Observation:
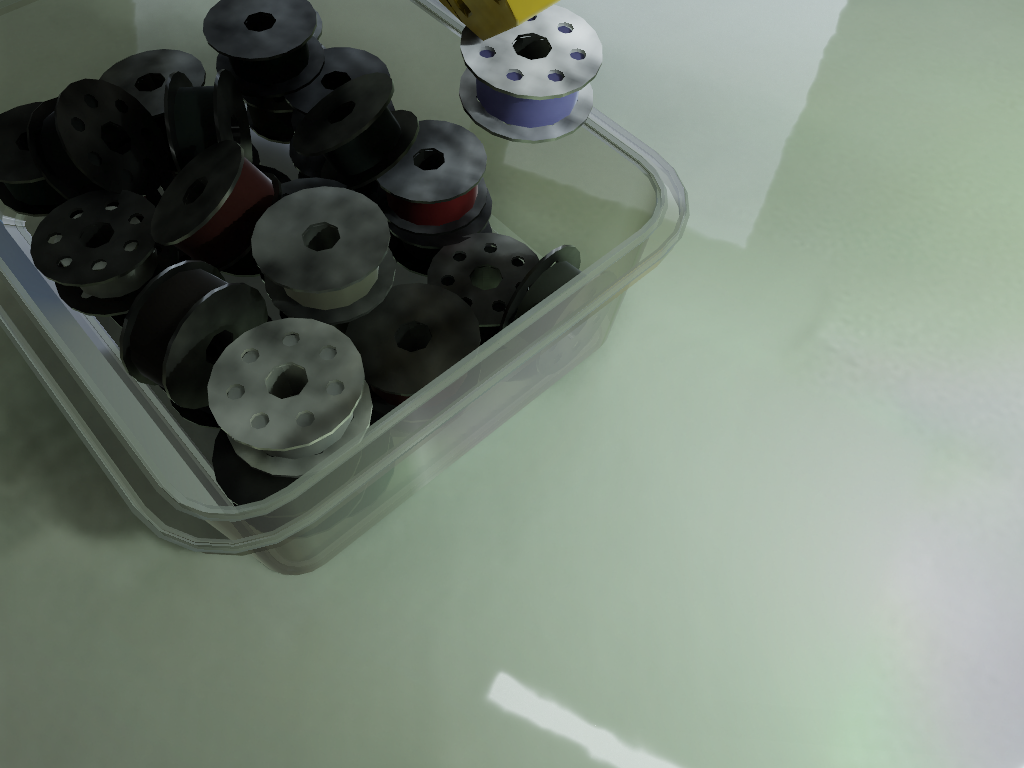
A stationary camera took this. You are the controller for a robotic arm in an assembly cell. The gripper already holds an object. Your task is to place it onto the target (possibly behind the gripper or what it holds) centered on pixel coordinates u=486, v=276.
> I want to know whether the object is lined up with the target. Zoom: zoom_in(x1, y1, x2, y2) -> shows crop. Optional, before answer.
zoom_in(280, 0, 770, 490)
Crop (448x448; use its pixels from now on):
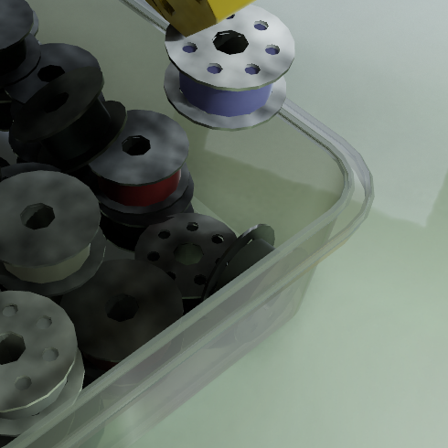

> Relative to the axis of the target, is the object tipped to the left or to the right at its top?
right

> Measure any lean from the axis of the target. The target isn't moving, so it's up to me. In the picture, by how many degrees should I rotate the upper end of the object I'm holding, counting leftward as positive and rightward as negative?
3°

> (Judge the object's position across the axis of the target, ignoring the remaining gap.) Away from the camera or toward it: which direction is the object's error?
Away from the camera.

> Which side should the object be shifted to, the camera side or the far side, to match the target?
The camera side, 13 mm.

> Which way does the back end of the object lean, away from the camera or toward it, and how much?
Toward the camera, 3 degrees.

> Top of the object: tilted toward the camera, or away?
Toward

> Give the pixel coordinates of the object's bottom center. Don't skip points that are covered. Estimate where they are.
[225, 86]

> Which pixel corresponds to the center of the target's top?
[188, 253]

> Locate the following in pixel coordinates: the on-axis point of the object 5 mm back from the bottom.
[228, 61]

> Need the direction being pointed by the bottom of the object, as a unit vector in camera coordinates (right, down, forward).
[-0.08, 0.48, 0.87]

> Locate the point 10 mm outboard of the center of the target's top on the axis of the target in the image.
[188, 218]

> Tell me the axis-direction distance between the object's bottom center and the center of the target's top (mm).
28 mm

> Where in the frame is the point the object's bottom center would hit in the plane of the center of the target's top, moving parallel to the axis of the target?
[220, 202]
